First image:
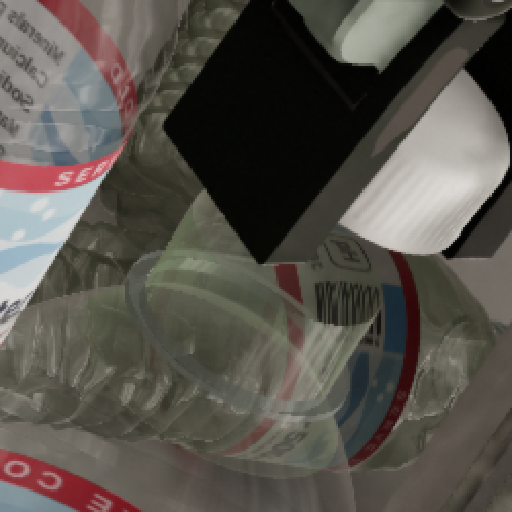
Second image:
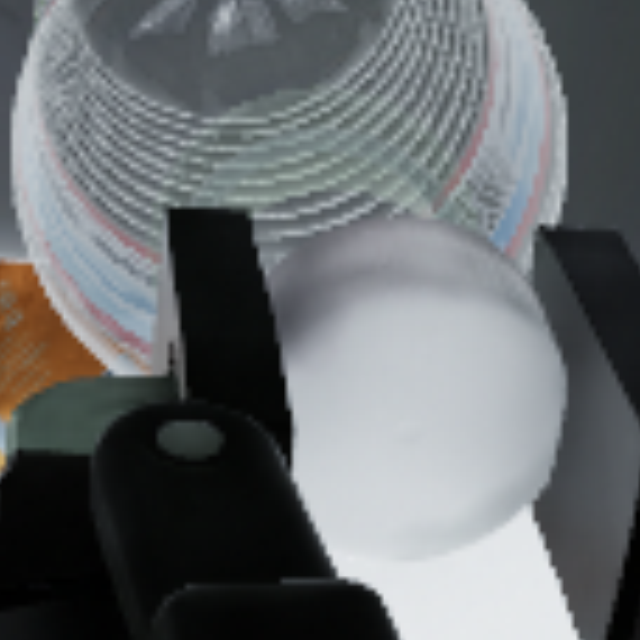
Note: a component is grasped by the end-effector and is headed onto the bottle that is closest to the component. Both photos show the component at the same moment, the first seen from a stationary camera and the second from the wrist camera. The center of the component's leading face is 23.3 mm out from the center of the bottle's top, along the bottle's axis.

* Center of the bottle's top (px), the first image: [241, 328]
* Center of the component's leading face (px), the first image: [357, 163]
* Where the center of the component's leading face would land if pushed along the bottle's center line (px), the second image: [360, 266]
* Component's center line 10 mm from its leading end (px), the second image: [407, 425]
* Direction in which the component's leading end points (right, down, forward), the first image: [-0.55, 0.66, 0.52]

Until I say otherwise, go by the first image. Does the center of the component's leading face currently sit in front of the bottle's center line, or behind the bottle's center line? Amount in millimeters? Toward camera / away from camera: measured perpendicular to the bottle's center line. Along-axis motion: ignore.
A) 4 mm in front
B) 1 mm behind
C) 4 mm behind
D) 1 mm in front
C

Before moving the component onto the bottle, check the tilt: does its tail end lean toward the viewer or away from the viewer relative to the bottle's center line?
Toward

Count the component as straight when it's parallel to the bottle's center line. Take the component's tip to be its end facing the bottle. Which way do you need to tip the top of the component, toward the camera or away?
away

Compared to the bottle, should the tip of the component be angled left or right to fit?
Right.

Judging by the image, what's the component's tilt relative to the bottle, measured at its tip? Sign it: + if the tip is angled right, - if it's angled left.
-7°
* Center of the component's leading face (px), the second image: [389, 362]
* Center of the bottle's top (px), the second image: [321, 274]
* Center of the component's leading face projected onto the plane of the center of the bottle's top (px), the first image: [258, 321]
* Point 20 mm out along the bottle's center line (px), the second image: [340, 356]
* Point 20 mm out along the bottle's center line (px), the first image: [326, 192]

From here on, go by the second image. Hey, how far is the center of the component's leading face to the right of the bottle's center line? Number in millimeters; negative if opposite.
4

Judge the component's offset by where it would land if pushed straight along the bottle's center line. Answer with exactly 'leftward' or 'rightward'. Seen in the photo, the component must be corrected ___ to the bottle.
leftward
